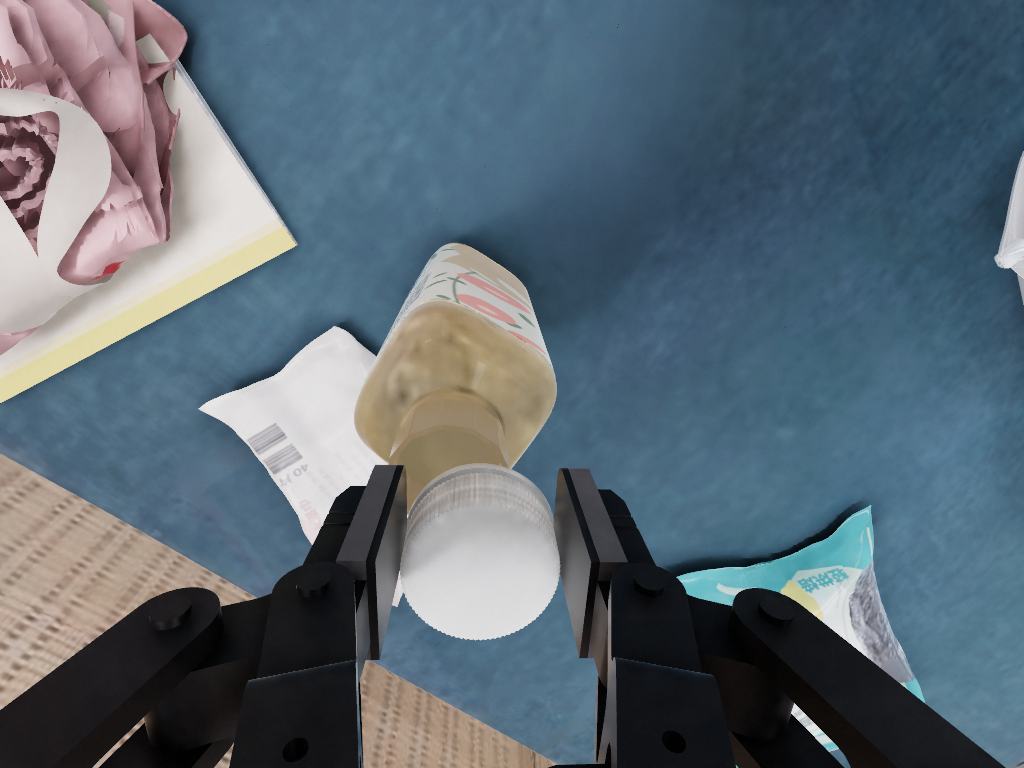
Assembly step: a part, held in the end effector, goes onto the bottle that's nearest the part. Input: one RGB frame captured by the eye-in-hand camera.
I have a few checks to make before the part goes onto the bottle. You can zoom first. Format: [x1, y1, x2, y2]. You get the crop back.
[330, 360, 600, 630]
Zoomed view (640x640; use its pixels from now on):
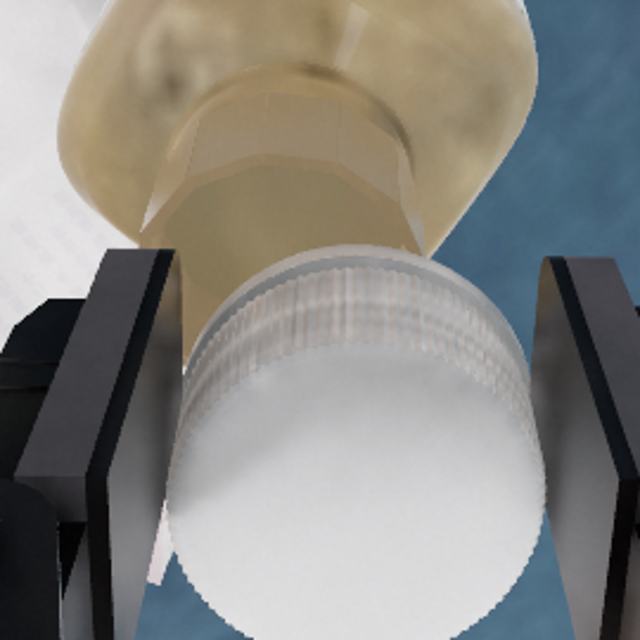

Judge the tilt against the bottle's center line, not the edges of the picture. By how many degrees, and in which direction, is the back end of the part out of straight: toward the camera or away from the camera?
7.7°, toward the camera

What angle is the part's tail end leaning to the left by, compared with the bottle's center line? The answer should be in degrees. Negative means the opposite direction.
0.0

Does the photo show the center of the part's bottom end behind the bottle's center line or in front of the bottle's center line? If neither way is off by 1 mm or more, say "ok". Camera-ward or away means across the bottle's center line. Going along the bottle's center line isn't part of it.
Behind

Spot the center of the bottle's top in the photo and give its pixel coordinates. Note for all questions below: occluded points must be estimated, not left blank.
(280,282)

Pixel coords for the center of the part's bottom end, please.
(356,404)

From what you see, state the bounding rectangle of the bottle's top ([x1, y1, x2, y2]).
[133, 153, 425, 399]

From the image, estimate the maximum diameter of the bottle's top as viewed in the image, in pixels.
291 px

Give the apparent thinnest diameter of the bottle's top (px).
245 px

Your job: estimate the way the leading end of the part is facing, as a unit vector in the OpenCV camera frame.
[-0.06, -0.27, 0.96]

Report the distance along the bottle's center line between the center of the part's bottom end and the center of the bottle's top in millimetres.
7.5 mm

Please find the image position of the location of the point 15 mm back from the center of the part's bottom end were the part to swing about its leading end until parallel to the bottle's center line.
(356,504)

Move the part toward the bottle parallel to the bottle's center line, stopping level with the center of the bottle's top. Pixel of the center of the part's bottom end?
(356,361)

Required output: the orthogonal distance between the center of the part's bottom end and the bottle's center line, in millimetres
13.7 mm
